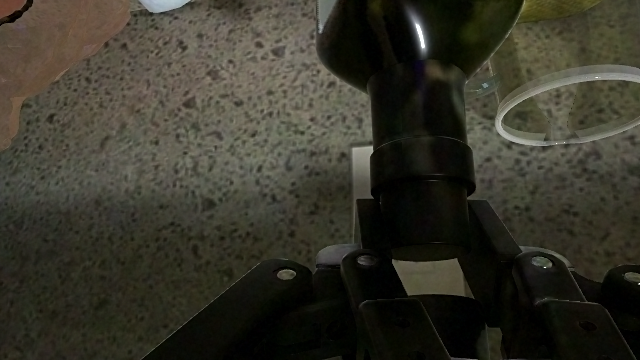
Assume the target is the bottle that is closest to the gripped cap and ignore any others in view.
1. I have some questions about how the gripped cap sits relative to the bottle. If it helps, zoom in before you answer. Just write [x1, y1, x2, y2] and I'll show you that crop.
[320, 160, 510, 350]
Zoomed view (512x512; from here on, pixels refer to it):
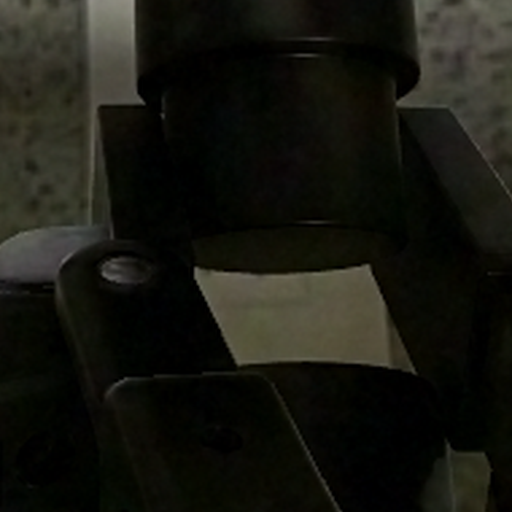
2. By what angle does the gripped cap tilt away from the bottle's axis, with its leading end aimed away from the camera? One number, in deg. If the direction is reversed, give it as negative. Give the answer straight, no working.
6
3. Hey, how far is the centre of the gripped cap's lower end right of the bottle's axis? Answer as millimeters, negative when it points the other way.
-0.3
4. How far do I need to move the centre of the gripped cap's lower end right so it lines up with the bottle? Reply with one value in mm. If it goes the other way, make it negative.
0.3
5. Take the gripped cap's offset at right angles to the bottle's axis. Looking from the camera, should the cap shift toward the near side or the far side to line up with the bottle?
Near side
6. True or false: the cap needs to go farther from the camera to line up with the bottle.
False
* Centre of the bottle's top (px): (286, 252)
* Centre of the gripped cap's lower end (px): (292, 393)
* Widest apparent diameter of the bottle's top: 242 px
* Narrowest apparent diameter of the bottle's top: 50 px
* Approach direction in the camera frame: [0.00, -0.94, 0.34]
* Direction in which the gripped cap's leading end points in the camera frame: [0.02, -0.90, 0.43]
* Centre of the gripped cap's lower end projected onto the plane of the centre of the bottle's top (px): (283, 263)
